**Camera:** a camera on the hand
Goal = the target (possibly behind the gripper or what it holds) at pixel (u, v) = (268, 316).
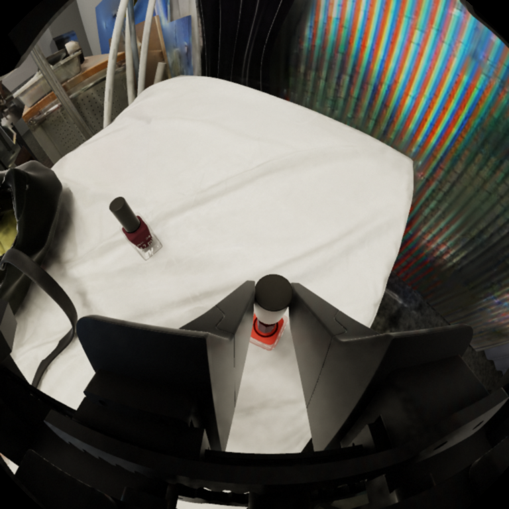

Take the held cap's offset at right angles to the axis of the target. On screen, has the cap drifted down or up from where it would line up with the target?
Up
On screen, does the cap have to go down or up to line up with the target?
Down
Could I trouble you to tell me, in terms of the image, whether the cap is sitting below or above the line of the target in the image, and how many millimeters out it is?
Above, 2.3 mm
